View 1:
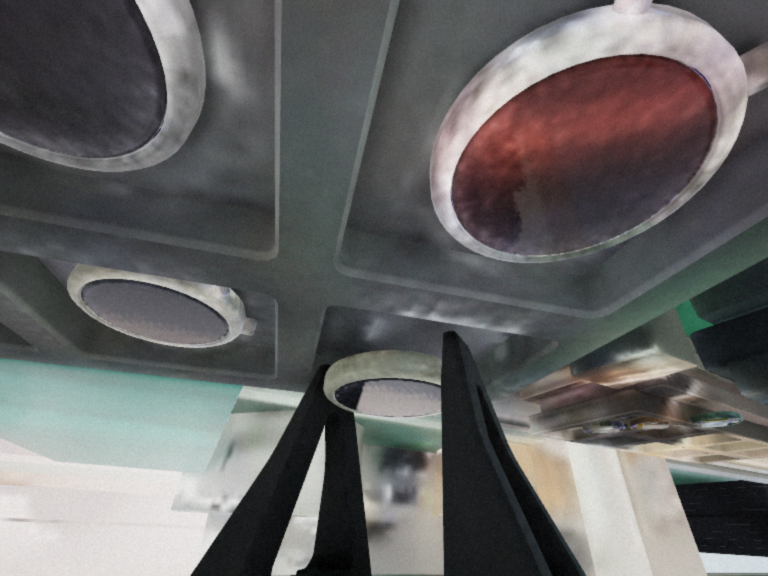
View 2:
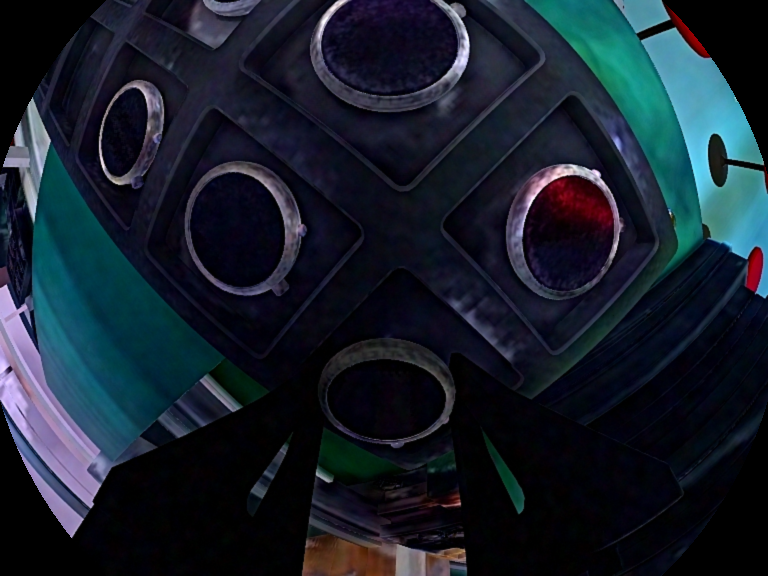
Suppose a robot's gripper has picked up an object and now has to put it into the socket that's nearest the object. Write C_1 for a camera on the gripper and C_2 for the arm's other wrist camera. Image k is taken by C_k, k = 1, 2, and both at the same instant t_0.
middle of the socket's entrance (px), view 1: [414, 366]
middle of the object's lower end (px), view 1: [394, 375]
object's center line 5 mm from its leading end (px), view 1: [394, 390]
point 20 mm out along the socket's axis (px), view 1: [414, 430]
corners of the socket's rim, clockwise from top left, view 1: [325, 303], [563, 342], [466, 402], [306, 383]
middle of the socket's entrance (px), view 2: [407, 386]
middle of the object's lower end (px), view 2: [386, 389]
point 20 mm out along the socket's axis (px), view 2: [408, 431]
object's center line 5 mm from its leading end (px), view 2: [386, 400]
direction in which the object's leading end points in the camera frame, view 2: [0.04, -0.37, 0.93]
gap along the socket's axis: 0.0021 m
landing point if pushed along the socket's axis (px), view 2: [387, 385]
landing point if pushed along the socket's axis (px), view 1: [394, 369]
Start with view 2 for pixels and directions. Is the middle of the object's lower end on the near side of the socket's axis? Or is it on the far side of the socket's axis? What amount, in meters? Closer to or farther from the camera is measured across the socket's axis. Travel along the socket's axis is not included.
0.0001 m to the near side
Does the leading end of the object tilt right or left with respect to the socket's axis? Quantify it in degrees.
0.9 deg left
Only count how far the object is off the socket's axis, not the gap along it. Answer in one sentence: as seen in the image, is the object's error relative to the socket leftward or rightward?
Its error is leftward.
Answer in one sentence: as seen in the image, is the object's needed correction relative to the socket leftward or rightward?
Its needed correction is rightward.
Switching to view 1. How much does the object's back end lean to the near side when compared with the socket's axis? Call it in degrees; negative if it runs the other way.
1.0
